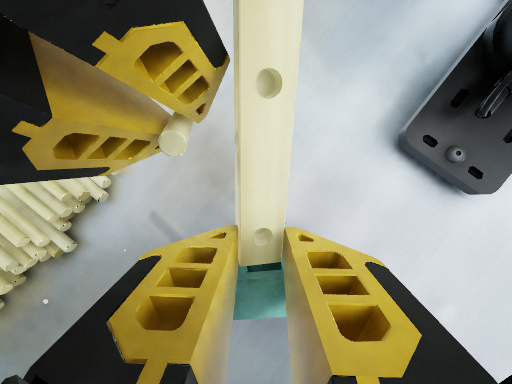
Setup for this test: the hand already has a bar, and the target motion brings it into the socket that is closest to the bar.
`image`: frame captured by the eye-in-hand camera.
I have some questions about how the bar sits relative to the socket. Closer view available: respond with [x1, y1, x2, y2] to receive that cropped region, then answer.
[110, 60, 400, 350]
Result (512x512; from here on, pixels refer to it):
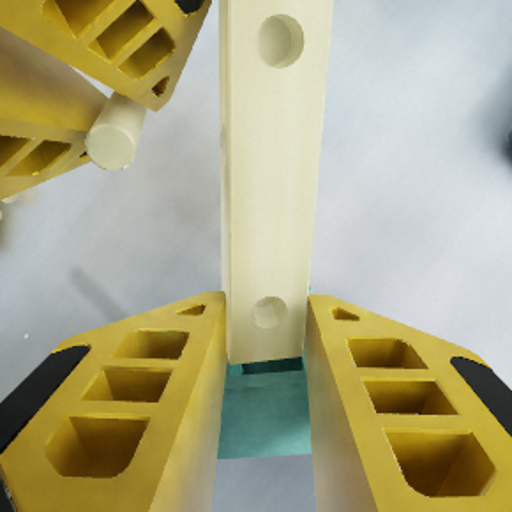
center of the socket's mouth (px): [266, 352]
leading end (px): [260, 342]
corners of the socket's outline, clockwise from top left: [234, 336], [299, 330], [303, 370], [229, 376]
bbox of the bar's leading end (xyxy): [222, 322, 303, 366]
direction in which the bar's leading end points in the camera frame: [-0.02, 0.91, 0.41]

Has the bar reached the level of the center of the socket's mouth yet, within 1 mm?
no
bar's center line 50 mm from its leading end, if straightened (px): [227, 138]

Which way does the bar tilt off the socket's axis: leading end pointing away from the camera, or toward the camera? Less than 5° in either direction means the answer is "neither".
neither

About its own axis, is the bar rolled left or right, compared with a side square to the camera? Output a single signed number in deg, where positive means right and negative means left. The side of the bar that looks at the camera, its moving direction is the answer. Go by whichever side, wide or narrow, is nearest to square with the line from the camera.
+13

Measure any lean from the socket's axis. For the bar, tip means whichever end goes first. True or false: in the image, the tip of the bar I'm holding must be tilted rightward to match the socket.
True

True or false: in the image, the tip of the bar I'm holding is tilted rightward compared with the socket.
False

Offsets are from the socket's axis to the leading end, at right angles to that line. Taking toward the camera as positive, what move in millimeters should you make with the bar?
-8.7 mm

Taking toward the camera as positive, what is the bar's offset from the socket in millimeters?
8.7 mm

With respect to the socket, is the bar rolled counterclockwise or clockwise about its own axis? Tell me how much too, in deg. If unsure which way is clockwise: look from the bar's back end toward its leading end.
counterclockwise, 13°

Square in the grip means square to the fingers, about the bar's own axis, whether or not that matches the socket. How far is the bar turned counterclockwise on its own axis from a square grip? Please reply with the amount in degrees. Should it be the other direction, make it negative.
+13
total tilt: 9°
